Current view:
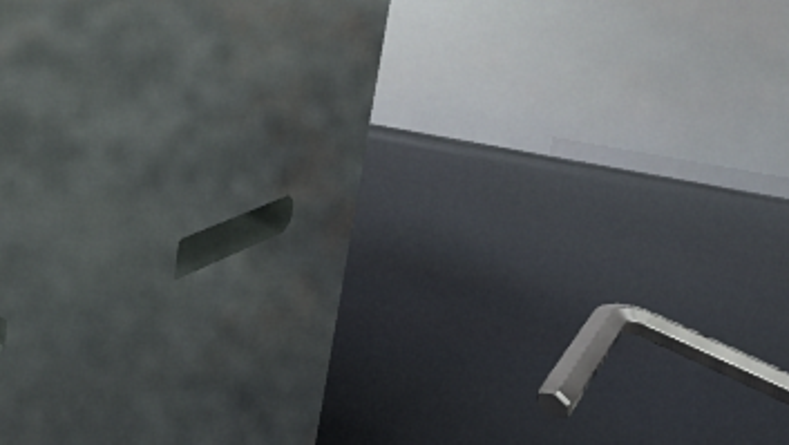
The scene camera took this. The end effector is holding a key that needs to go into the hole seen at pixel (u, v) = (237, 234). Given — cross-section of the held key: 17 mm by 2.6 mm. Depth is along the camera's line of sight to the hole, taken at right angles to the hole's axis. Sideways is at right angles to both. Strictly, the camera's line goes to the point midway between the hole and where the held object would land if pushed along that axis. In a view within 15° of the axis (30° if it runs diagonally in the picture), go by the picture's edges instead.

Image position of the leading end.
[571, 345]

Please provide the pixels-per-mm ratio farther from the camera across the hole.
5.3

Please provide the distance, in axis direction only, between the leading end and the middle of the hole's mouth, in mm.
24.4 mm

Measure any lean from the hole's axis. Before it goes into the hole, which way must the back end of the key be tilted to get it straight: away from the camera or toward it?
The back end must be tilted 5.2° toward the camera.

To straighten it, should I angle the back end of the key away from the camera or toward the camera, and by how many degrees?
Toward the camera, 5.2 degrees

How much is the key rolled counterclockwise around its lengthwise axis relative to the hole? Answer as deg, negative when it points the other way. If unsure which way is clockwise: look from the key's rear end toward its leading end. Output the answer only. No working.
9.2

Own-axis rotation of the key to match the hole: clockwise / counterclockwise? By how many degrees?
Clockwise, 9.2°

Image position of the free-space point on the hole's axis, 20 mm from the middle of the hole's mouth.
[449, 343]

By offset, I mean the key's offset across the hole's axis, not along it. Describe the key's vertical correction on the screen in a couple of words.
Move it down

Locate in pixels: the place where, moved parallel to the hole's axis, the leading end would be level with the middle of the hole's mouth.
[313, 224]

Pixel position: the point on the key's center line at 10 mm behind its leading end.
[718, 418]

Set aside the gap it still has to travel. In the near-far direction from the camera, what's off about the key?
It's too far from the camera.

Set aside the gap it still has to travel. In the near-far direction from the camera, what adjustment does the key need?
Move it nearer the camera.
